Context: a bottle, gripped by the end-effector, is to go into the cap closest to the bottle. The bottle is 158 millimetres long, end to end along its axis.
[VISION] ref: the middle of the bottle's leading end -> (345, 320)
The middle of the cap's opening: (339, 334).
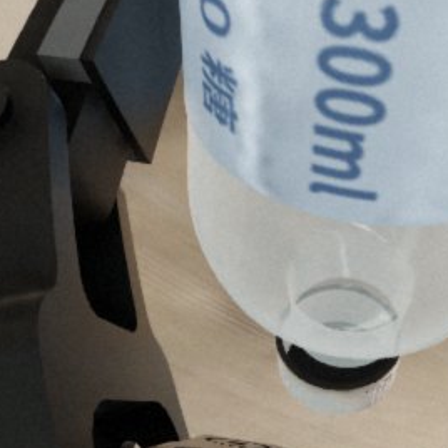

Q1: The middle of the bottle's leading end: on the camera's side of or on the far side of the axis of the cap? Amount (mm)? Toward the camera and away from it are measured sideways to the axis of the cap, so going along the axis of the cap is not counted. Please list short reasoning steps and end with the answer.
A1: Leading end at (345, 320), cap at (339, 334)
Gap along the axis ≈ 3.3 mm
Pushed straight in, it lands at (344, 327)
Its miss has a component of 6.8 px away from the camera
Scale that way ≈ 3.4 px/mm
Offset = 6.8 / 3.4 = 2.0 mm
Answer: Far side, 2.0 mm
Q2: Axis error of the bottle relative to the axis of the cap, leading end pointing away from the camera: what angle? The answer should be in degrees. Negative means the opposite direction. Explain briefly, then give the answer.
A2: If it were straight, the bottle would be seen about 33° from end-on
It's seen about 30° from end-on
Its rear end leans 33 - 30 = 3° towards the camera, so its leading end points away from the camera
Answer: 3
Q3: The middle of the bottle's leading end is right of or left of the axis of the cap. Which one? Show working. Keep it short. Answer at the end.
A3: Leading end at (345, 320), cap at (339, 334)
Gap along the axis ≈ 3.3 mm
Pushed straight in, it lands at (344, 327)
Its miss has a component of 5.4 px right
Scale that way ≈ 4.13 px/mm
Offset = 5.4 / 4.13 = 1.3 mm
Answer: Right
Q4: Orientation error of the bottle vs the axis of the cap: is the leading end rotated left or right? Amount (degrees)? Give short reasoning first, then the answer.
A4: Leading end at (345, 320)
50 mm back along its center line: (366, 172)
If it were straight, that would be at (354, 162)
The difference has a component of 11.8 px right
At about 5.82 px/mm, that's 11.8 / 5.82 = 2.0 mm
Its rear end leans asin(2.0 / 50) = 2° that way, so its leading end points left
Answer: Left, 2°
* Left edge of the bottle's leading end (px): (291, 315)
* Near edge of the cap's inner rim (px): (336, 383)
